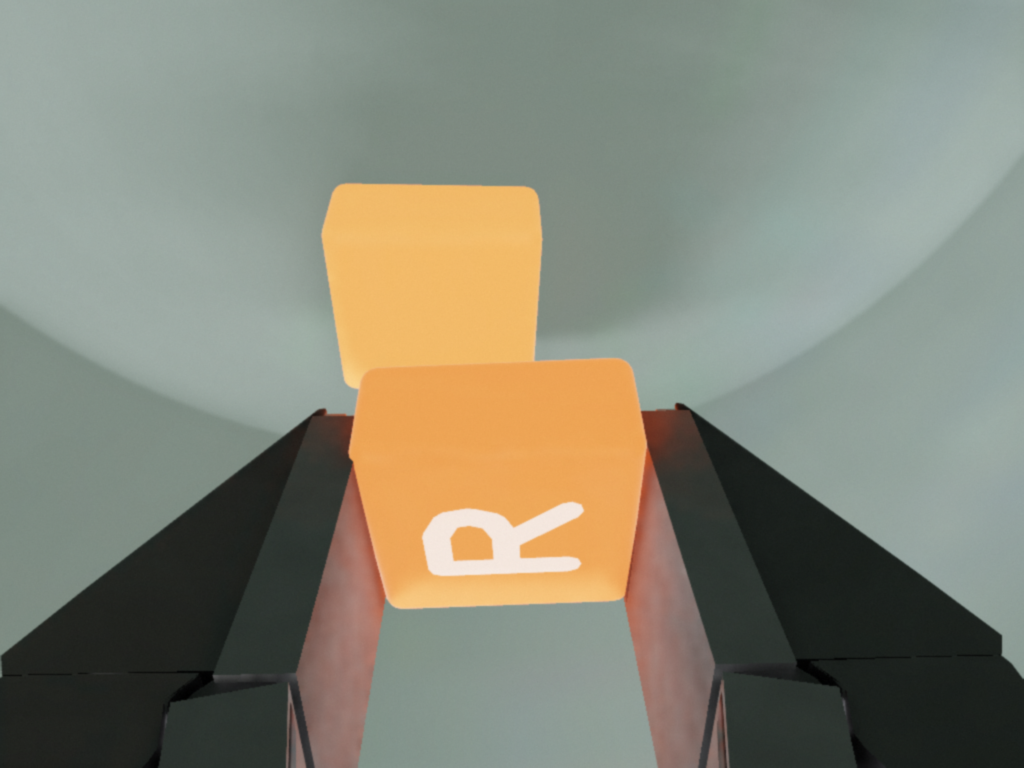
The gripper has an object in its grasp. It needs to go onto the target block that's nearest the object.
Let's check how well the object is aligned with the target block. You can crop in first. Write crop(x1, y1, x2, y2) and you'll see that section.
crop(160, 60, 700, 600)
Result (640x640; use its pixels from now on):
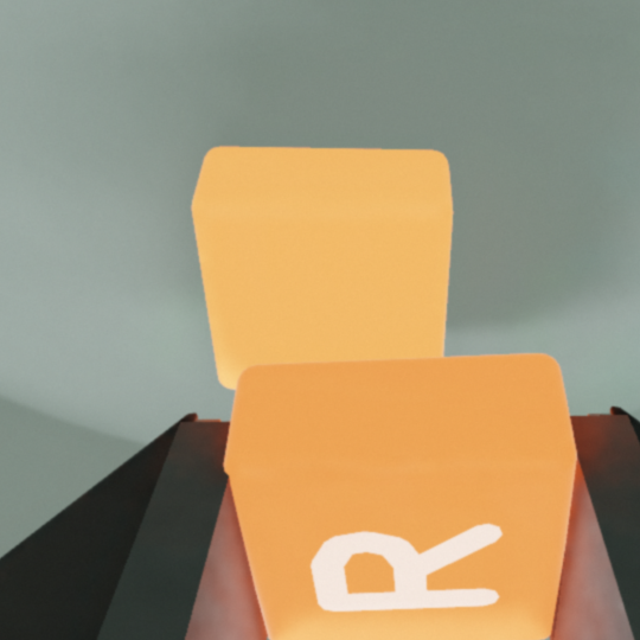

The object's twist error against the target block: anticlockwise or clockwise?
The twist error is anticlockwise.

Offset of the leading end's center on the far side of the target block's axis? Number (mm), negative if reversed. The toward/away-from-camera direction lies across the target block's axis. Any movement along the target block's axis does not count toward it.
-1

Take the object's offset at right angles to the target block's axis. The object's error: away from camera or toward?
Toward the camera.

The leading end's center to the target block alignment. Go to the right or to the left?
Left

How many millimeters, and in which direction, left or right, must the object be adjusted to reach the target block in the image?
10 mm, left

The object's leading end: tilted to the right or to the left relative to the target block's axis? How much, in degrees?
0°

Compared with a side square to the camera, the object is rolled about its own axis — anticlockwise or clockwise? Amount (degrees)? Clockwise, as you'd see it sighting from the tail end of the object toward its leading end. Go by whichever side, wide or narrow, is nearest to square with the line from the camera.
Anticlockwise, 2°

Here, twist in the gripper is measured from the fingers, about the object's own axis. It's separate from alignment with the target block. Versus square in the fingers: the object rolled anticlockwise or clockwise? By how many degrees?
Anticlockwise, 2°

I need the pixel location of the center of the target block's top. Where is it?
(326, 309)

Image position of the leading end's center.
(404, 456)

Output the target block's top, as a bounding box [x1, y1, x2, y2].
[188, 204, 452, 396]

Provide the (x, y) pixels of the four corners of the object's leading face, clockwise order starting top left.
(237, 356), (558, 343), (540, 537), (280, 547)

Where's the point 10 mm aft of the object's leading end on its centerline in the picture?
(406, 532)

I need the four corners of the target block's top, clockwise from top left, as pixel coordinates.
(188, 204), (452, 207), (440, 396), (219, 394)

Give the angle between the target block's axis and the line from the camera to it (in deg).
39°

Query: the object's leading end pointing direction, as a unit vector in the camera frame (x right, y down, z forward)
[-0.02, -0.70, 0.72]

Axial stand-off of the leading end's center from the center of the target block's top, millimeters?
26 mm

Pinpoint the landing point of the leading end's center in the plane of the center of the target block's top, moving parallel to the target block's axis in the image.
(402, 305)

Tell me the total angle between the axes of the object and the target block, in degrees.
1°
